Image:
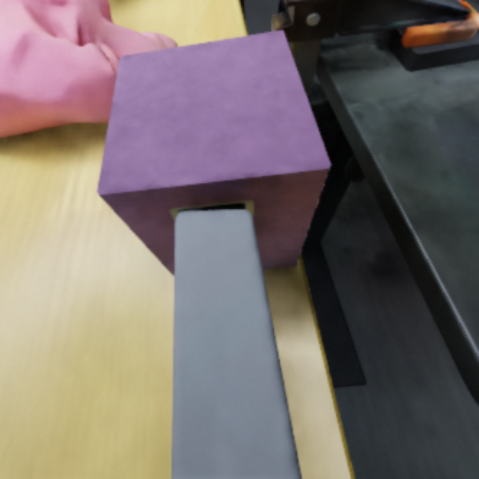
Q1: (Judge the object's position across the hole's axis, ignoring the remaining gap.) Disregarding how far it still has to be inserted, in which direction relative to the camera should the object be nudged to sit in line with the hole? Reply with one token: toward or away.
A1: away
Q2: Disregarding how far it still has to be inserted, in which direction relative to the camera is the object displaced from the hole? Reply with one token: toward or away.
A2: toward
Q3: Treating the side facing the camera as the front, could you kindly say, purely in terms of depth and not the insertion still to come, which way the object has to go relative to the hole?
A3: Toward the back
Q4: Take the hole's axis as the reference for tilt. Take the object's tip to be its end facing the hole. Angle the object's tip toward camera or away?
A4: toward
